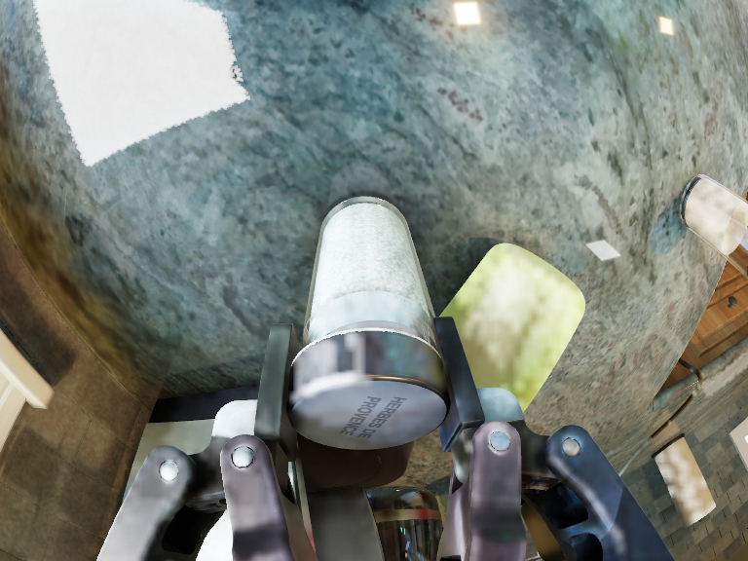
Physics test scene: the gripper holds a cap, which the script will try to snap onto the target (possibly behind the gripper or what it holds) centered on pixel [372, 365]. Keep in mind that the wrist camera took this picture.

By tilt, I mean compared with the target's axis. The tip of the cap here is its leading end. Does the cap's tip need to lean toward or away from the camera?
It needs to lean away from the camera.

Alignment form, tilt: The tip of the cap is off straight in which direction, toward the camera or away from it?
The tip is off straight by 3° toward the camera.

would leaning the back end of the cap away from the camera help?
no

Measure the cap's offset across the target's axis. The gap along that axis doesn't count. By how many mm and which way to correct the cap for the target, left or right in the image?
2 mm right

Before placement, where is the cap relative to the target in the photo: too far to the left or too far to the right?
It's too far to the left.

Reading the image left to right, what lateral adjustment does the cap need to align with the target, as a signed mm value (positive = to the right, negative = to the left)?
+2 mm
